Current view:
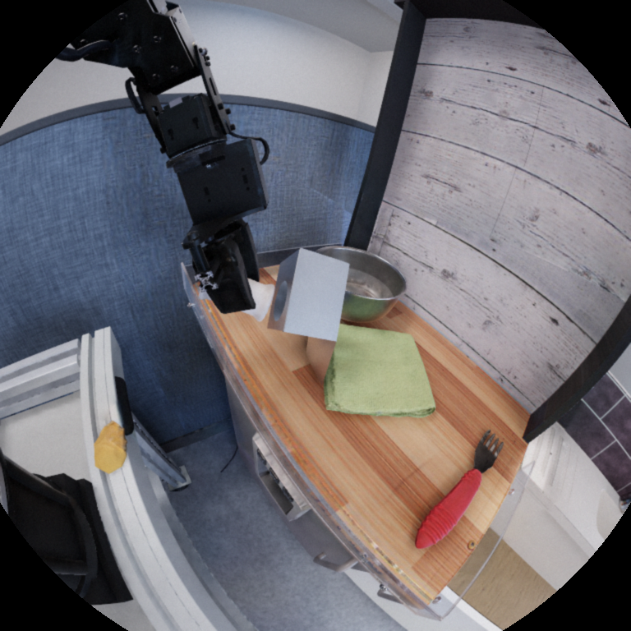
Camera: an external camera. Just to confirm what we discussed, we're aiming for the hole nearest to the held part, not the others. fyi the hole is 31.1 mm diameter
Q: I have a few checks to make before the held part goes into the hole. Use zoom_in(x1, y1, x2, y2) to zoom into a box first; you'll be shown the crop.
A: zoom_in(220, 260, 320, 360)
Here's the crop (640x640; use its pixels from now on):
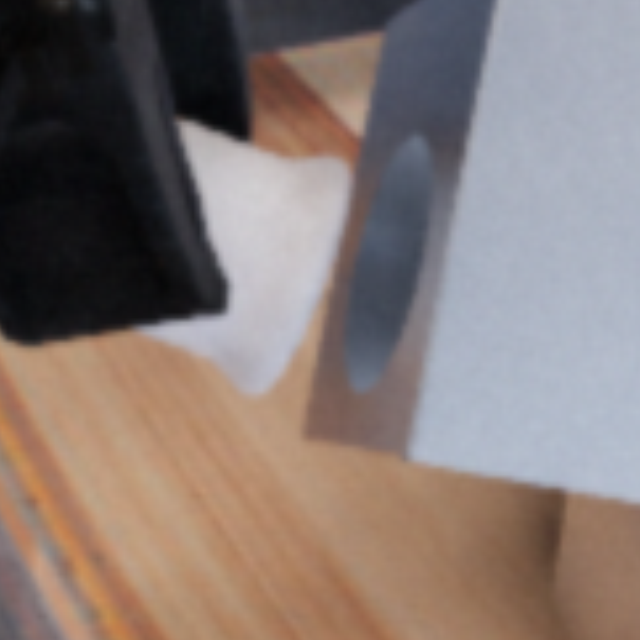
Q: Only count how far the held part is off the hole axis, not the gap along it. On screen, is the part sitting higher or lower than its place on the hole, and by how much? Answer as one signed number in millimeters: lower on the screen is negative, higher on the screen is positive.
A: -4 mm
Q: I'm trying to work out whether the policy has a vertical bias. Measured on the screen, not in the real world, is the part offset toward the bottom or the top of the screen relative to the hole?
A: Bottom
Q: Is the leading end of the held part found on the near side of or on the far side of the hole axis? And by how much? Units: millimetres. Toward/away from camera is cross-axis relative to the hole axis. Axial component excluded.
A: Unclear from this view: probably between 3 mm to the far side and 14 mm to the far side. A closer look or another angle would help.
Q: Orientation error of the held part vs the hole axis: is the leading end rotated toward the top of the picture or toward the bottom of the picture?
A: down
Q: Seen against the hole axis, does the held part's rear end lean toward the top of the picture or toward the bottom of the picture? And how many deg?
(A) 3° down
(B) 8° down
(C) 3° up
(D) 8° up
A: D
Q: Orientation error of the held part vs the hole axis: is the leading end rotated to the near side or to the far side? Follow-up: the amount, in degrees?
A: near side, 1°
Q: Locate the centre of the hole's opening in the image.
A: (385, 263)
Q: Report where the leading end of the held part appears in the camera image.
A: (303, 280)
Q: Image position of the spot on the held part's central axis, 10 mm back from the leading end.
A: (225, 250)
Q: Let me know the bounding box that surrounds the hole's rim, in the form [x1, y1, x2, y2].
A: [345, 136, 432, 392]
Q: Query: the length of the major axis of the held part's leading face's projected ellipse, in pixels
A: 252 px
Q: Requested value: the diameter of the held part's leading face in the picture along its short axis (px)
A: 46 px
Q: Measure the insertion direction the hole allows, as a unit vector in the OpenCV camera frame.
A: [0.90, 0.20, 0.39]
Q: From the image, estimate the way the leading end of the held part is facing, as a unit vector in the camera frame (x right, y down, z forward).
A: [0.87, 0.34, 0.37]
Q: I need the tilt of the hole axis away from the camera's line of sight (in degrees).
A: 76°
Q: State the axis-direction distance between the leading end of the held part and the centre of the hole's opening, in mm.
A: 8 mm
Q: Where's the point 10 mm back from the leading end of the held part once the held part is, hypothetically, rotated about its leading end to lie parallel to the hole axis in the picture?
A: (222, 262)
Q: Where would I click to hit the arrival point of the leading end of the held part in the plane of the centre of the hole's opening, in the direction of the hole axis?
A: (367, 294)
